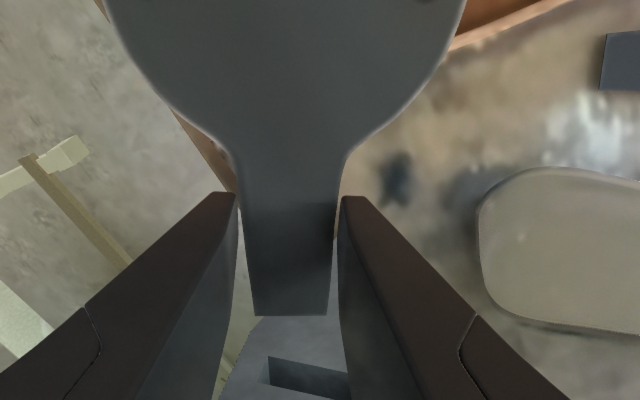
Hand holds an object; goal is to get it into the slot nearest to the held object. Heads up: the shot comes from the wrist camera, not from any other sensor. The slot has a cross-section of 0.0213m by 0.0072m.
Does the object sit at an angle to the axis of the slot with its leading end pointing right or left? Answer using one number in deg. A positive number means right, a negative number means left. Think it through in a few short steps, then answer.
Leading end at (290, 313)
50 mm back along its center line: (285, 72)
If it were straight, that would be at (279, 70)
The difference has a component of 5.3 px right
At about 6.96 px/mm, that's 5.3 / 6.96 = 0.8 mm
Its tail end leans asin(0.8 / 50) = 1° that way, so its leading end points left
Answer: -1
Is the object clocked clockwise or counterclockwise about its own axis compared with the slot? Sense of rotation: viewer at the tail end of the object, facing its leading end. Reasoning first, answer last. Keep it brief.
Across its leading end, its midline runs from (254, 314) to (326, 313)
Matched to the slot, that would run from (256, 306) to (325, 321)
So it's rolled about 16° counterclockwise
Answer: counterclockwise
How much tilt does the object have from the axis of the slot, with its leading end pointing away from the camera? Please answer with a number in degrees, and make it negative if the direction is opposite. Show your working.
If it were straight, the object would be seen about 44° from end-on
It's seen about 43° from end-on
Its tail end leans 44 - 43 = 1° closer to the camera, so its leading end points farther from the camera
Answer: 1
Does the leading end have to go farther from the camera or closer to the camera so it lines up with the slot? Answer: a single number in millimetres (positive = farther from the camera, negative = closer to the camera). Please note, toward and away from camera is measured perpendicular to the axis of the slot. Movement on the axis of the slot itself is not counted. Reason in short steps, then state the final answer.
Leading end at (290, 313), slot at (309, 378)
Gap along the axis ≈ 18.2 mm
Pushed straight in, it lands at (293, 372)
Its miss has a component of 6.9 px farther from the camera
Scale that way ≈ 3.87 px/mm
Offset = 6.9 / 3.87 = 1.8 mm
Answer: -1.8
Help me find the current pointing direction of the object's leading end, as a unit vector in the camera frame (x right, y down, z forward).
[-0.02, 0.82, 0.57]
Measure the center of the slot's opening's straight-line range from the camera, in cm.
11.8 cm
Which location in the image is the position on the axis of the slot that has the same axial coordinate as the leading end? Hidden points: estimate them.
(307, 319)
